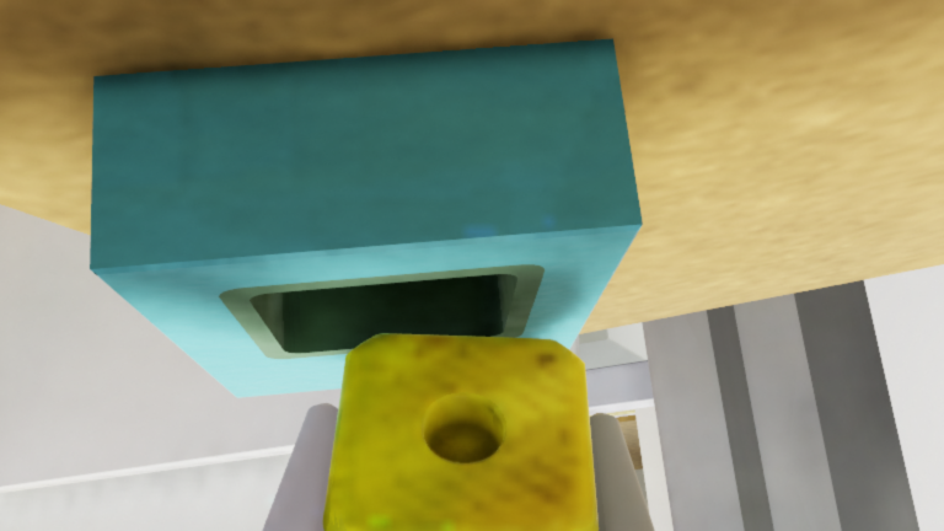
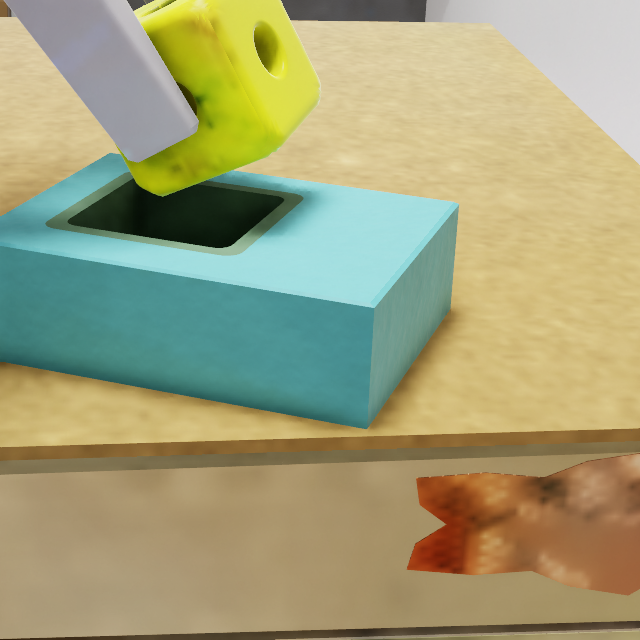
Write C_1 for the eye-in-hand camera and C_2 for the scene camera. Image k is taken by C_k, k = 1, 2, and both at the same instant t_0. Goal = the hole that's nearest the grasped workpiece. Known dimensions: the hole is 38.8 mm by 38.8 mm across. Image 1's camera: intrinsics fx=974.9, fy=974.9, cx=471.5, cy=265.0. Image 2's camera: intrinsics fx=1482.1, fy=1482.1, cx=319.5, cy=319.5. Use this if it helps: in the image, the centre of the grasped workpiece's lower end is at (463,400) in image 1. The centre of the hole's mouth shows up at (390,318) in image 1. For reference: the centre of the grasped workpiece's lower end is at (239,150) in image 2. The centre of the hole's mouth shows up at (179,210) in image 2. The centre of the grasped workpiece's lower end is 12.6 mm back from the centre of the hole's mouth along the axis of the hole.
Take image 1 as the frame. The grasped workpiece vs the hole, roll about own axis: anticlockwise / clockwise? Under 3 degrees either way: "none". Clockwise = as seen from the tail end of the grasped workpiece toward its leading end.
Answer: none
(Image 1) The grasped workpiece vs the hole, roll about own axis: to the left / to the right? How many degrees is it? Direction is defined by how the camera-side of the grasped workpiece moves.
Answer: Right, 1.0 degrees
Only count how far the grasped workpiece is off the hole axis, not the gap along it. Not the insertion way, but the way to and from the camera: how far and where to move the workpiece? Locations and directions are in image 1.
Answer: 10.3 mm closer to the camera
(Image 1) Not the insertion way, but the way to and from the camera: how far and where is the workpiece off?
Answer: 10.3 mm too far from the camera
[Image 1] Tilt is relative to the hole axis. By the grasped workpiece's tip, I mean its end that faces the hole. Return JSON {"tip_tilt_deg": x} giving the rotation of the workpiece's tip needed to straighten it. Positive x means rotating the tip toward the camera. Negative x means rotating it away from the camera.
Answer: {"tip_tilt_deg": 27.7}
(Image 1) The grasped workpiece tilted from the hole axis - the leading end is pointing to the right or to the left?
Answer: Right
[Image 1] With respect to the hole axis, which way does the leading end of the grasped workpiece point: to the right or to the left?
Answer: Right
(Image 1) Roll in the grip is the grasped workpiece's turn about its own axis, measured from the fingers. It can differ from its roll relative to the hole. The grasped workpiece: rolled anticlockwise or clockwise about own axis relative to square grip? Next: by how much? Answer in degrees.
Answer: Anticlockwise, 0.7 degrees
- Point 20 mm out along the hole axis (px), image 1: (399,443)
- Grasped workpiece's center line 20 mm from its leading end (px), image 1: (460,505)
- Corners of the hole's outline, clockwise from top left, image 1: (245,295), (519,272), (502,335), (286,354)
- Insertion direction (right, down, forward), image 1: [-0.10, -0.95, 0.30]
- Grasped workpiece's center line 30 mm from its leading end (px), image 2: (178,31)
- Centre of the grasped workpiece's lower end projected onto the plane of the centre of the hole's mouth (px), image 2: (238,202)
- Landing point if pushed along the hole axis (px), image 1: (456,327)
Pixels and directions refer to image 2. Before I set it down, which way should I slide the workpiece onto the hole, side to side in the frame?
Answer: Left
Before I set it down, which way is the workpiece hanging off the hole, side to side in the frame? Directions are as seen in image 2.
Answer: Right
